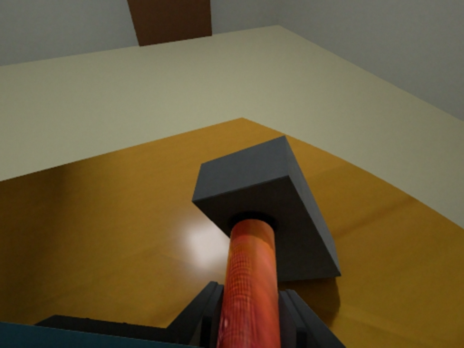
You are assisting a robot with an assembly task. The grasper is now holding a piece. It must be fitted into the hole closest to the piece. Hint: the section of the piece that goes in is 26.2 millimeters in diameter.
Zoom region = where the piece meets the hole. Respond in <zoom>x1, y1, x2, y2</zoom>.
<zoom>170, 118, 400, 348</zoom>
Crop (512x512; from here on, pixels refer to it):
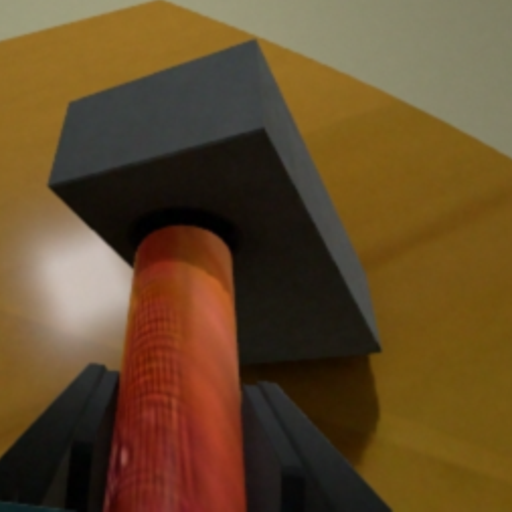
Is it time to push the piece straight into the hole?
Not yet. Tilt the piece's rear end 12.6 deg away from the viewer, pivoting on its leading end. Shift the piece 4 mm toward the viewer. Then push it straight in.
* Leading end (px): (183, 258)
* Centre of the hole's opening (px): (184, 239)
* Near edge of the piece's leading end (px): (184, 224)
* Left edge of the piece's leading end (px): (135, 256)
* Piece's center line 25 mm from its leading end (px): (181, 340)
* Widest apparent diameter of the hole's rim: 107 px
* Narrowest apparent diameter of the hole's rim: 56 px
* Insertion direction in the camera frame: [0.09, -0.73, 0.68]
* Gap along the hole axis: 3 mm
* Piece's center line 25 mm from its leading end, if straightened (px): (179, 351)
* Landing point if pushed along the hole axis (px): (183, 247)
